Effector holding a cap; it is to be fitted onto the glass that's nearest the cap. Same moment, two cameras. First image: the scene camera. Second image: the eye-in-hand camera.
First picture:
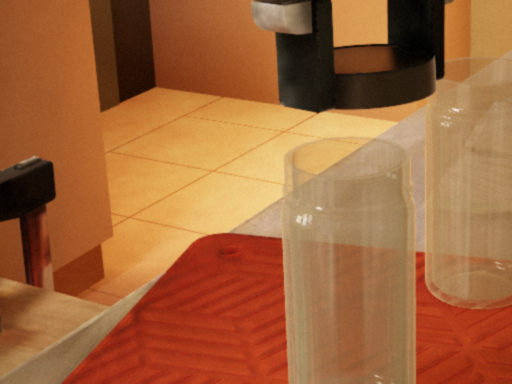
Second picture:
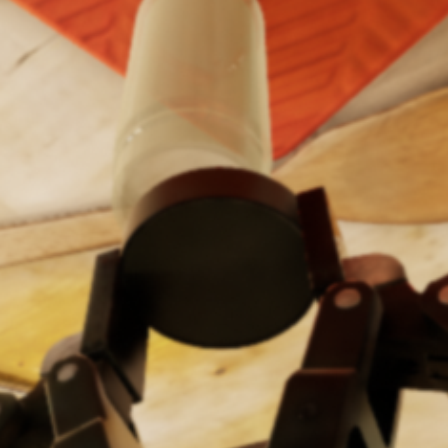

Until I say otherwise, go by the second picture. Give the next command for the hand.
Swing the cap's tail end 4° farther from the camera, pivoting on its leading end. Shift the cap 8.4 mm left and 4.0 mm farther from the camera. Then guide it straight on.
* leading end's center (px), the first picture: (363, 92)
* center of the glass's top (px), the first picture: (346, 156)
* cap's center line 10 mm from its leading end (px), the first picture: (362, 64)
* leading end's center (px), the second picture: (218, 248)
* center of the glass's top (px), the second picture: (189, 205)
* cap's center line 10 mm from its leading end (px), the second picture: (218, 273)
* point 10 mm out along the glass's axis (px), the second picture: (187, 229)
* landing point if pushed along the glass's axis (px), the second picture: (219, 195)
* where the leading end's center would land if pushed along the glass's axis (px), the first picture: (364, 149)
